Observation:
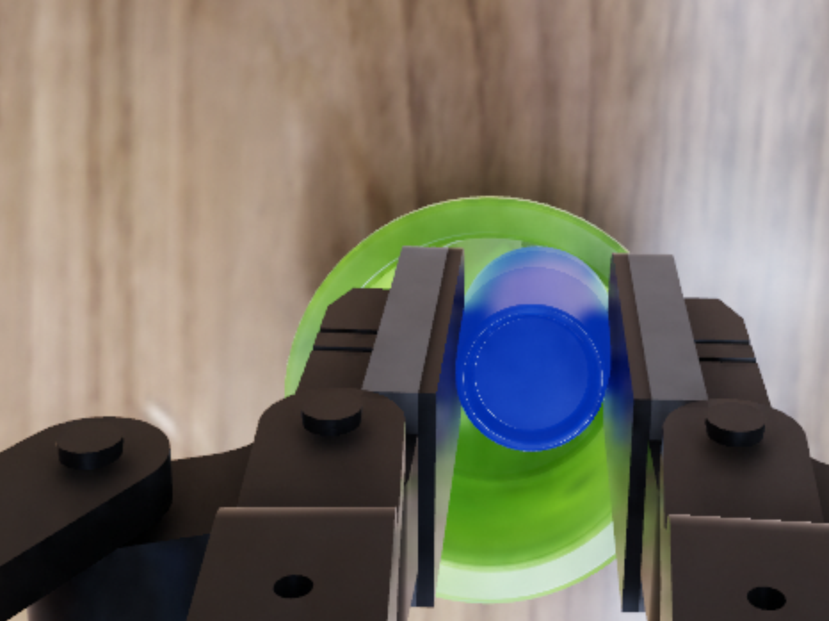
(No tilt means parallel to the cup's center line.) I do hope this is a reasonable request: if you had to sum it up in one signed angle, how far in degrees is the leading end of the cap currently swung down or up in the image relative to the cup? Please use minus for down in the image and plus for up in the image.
+3°
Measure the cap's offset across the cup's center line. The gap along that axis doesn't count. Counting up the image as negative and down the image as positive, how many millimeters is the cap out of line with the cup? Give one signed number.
-11.3 mm
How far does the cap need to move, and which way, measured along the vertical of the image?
11.3 mm toward the bottom
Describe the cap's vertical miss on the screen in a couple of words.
Too far up
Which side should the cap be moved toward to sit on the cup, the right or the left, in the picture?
left
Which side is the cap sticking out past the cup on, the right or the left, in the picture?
right
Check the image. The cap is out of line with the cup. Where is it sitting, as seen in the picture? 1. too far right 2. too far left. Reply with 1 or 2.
1
